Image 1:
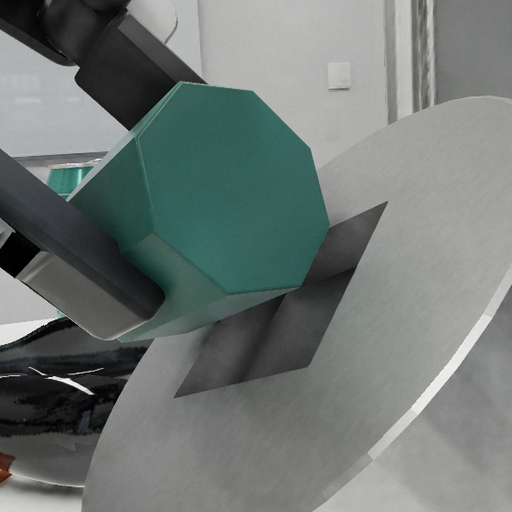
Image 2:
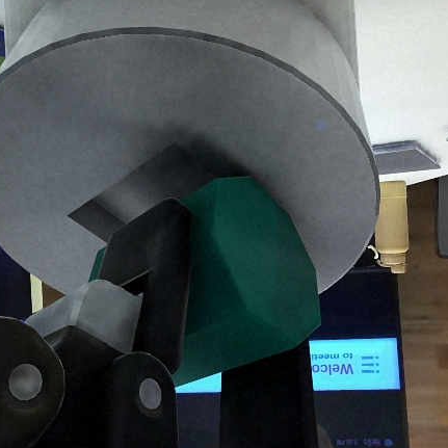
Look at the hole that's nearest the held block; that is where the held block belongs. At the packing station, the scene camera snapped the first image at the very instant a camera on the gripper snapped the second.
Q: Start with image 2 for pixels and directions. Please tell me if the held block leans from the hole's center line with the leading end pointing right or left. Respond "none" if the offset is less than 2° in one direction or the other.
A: none
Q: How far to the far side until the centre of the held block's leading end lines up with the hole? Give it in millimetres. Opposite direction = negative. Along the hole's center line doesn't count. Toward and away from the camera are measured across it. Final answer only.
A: 2.7
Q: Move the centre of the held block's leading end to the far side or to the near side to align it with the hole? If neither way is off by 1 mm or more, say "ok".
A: Far side
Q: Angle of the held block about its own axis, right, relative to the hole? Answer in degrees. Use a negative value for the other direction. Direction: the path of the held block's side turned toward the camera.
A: -1
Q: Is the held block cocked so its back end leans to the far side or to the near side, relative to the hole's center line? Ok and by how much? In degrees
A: 2° to the near side
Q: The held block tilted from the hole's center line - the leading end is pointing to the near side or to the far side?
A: Far side
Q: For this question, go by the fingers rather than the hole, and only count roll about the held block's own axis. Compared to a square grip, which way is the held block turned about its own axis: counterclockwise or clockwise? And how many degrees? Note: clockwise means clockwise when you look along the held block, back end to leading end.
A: 1° counterclockwise
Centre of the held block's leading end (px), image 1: (252, 283)
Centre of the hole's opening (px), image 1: (276, 303)
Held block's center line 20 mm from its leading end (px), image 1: (179, 220)
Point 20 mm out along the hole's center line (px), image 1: (201, 232)
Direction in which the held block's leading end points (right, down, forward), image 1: [0.71, 0.62, 0.32]
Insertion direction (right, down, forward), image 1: [0.69, 0.65, 0.32]
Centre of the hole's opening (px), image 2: (169, 223)
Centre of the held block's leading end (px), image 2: (209, 228)
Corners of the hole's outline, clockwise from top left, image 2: (66, 215), (175, 141), (273, 230), (165, 282)
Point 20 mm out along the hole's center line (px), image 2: (159, 283)
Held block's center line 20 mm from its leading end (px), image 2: (202, 289)
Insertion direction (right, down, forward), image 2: [0.07, -0.74, 0.67]
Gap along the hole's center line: 2.5 mm
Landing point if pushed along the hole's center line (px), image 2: (209, 221)
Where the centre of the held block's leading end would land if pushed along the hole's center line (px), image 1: (261, 291)
